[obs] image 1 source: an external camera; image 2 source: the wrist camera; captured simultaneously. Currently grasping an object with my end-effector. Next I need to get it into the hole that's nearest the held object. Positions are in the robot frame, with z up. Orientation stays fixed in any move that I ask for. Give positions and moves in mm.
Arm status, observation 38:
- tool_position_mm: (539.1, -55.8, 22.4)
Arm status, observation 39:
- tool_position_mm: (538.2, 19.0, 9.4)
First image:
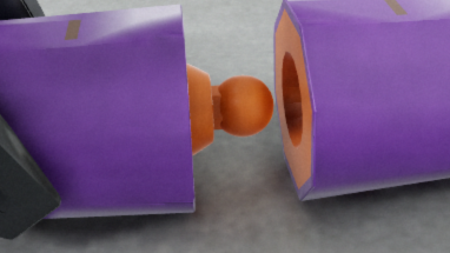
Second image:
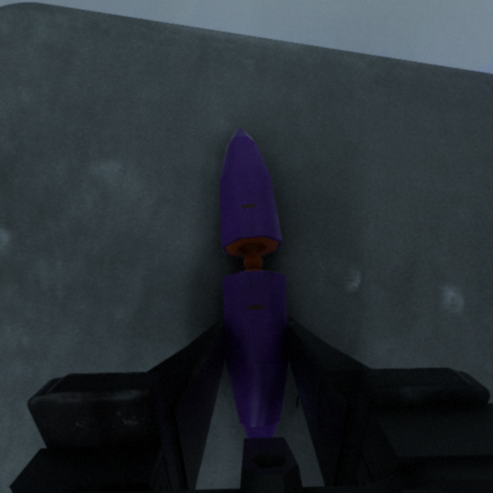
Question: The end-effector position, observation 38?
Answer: (539.1, -55.8, 22.4)

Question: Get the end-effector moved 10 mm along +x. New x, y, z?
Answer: (548.2, 19.0, 9.4)
